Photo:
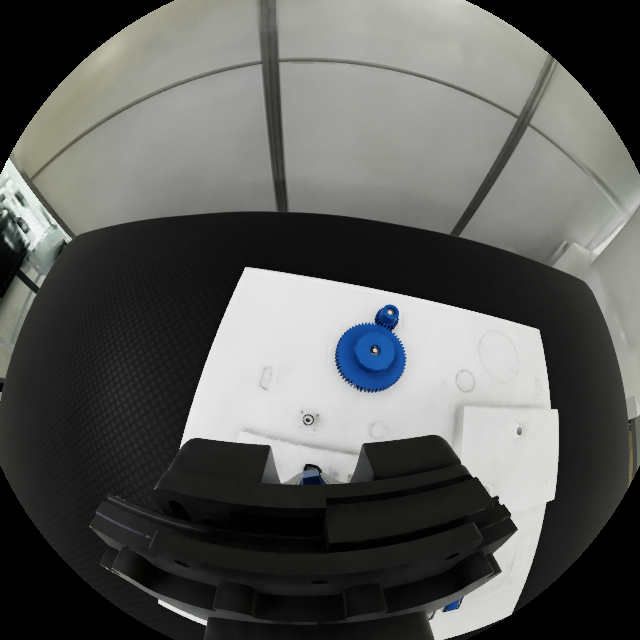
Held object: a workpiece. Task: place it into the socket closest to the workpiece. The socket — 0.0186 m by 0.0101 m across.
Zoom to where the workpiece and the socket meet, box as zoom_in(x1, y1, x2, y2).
zoom_in(280, 420, 380, 520)
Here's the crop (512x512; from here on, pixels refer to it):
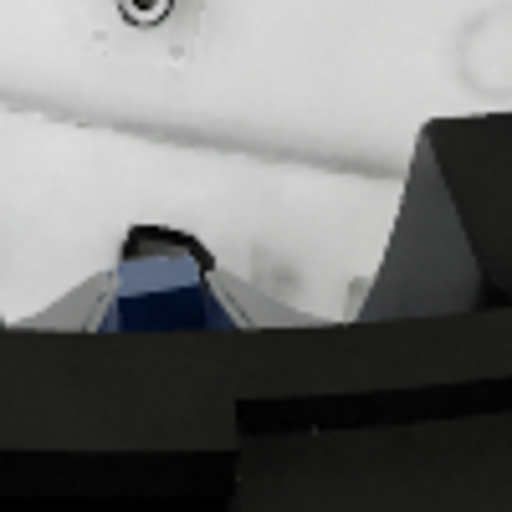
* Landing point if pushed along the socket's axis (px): (163, 303)
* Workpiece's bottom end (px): (163, 312)
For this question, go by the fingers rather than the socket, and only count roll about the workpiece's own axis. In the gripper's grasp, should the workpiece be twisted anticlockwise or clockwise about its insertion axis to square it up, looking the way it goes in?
Clockwise
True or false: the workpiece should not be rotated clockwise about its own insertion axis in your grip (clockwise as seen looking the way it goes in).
False
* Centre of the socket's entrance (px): (161, 302)
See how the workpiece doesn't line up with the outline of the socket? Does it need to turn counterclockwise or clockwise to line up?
clockwise
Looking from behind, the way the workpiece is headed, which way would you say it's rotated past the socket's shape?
Counterclockwise.
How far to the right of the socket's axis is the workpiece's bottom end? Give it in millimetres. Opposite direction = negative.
0.3
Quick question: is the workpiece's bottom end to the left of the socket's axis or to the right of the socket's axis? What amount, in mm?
0.3 mm right
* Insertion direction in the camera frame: [-0.04, 0.48, 0.88]
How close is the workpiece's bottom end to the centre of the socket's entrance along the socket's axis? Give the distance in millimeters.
Can't tell exactly from nearly end-on: probably 1 to 21 mm. A side view would settle it.
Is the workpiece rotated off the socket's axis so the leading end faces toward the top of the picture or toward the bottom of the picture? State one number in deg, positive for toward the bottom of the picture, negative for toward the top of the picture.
-7
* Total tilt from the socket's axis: 7°
